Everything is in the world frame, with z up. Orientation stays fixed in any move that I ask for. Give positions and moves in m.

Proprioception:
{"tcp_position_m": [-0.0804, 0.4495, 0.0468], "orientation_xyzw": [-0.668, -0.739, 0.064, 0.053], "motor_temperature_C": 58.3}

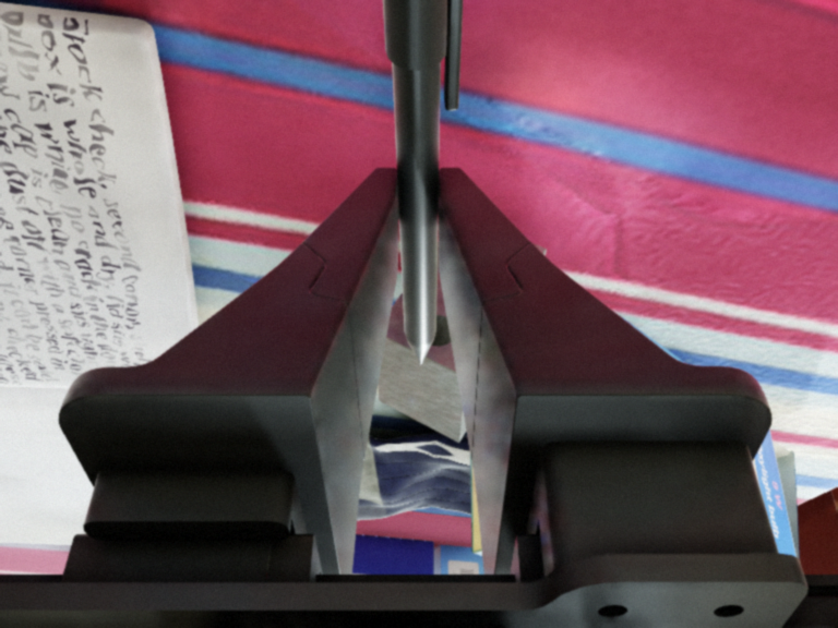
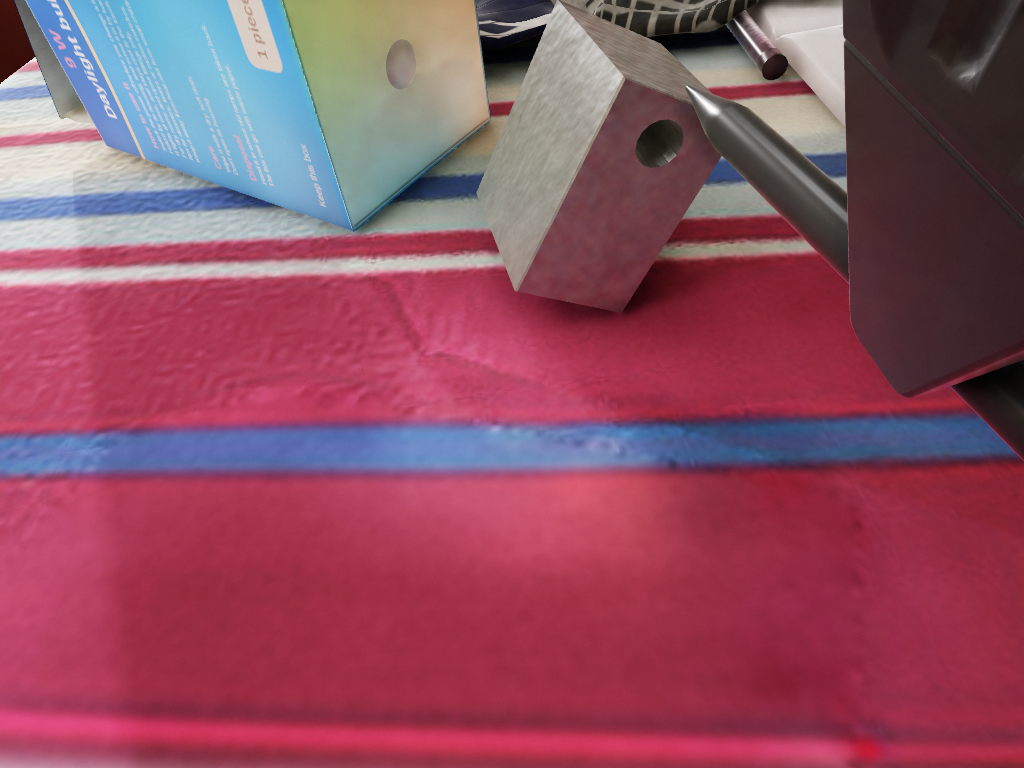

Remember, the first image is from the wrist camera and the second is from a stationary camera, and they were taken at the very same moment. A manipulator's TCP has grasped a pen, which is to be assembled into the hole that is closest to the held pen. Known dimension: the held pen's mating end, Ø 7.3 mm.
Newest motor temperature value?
58.3 C
